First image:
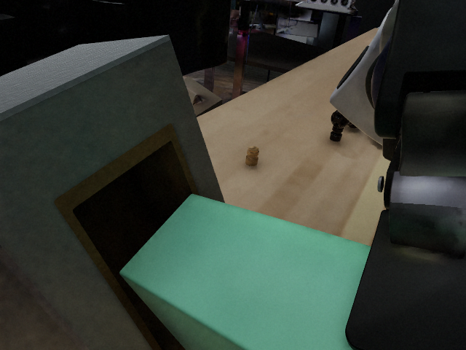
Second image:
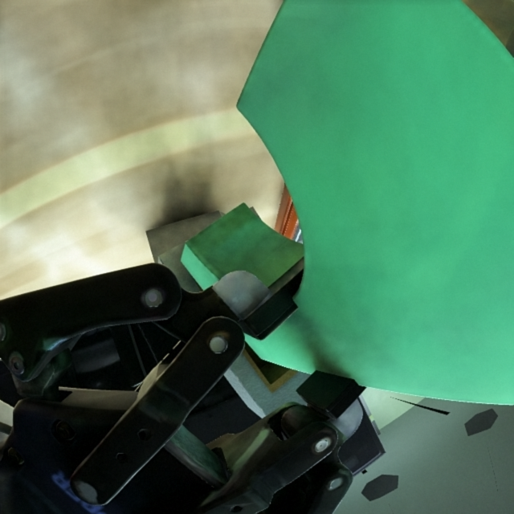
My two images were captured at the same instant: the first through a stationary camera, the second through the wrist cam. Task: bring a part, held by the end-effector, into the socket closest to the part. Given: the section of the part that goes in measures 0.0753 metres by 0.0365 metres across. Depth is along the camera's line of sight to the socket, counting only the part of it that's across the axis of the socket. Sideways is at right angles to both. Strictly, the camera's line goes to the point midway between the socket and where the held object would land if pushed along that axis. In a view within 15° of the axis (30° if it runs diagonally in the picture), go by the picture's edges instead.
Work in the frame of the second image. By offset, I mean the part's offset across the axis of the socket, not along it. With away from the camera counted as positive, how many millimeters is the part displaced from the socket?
-9.2 mm
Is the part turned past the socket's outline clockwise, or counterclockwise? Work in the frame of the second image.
counterclockwise
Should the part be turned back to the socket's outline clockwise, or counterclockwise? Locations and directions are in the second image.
clockwise
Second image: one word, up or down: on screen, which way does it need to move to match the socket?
down
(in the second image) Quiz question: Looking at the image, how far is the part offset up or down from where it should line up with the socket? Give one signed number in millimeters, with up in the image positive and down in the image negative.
+16.9 mm
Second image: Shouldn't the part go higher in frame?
No
